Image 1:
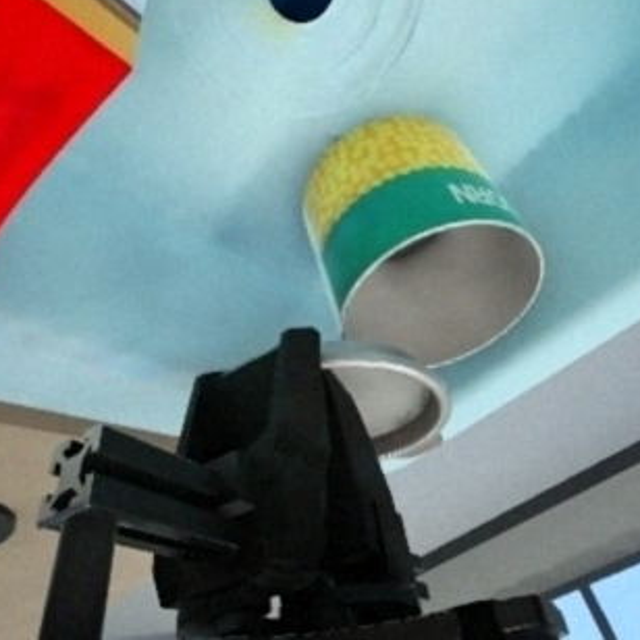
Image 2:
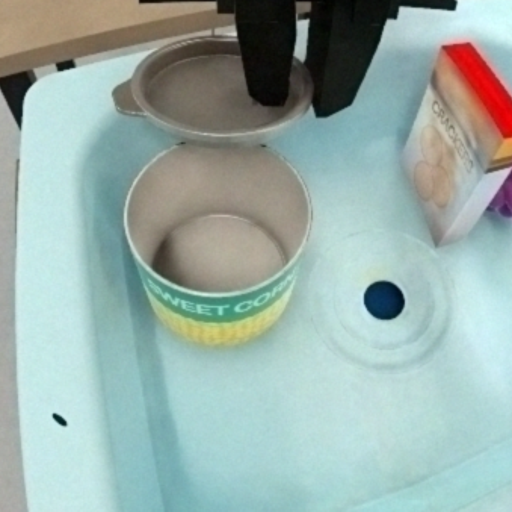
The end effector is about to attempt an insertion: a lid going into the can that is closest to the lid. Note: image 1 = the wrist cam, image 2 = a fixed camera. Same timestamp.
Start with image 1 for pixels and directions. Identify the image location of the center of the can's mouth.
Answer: [443, 306]
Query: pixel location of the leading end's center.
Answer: [335, 395]
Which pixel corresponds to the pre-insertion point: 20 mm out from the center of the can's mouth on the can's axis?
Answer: [471, 363]
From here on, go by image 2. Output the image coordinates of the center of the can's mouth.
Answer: [217, 207]
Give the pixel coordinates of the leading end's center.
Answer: [222, 98]
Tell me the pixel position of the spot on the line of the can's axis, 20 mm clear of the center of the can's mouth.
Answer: [216, 168]
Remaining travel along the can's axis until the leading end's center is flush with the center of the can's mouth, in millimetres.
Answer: 10.2 mm
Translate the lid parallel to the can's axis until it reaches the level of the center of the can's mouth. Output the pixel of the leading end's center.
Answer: [222, 118]
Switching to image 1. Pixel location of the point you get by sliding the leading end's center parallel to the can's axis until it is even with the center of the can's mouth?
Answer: [327, 366]
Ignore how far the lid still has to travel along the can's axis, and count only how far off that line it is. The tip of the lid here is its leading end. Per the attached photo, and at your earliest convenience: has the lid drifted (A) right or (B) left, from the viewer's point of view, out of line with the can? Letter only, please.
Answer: B
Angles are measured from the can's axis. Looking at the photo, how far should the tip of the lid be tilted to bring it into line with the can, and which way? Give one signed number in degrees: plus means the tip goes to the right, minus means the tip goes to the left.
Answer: -10°
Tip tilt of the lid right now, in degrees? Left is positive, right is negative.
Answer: -10°
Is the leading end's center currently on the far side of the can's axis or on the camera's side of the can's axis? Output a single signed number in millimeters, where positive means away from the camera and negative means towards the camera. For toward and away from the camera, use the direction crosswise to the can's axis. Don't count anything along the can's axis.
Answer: 7.5
